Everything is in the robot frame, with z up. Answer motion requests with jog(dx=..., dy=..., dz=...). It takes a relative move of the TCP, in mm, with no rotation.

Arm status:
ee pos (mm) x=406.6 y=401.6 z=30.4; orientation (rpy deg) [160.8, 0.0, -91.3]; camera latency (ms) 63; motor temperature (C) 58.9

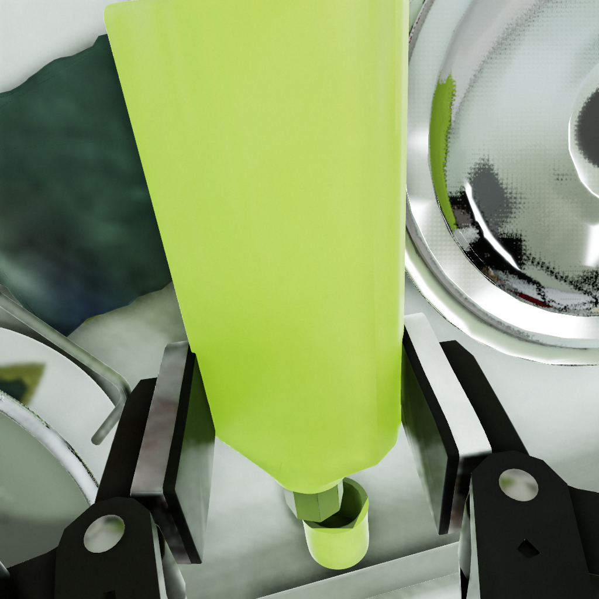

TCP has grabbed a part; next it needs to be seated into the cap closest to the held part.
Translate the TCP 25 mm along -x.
jog(dx=-25.0, dy=0.0, dz=0.0)
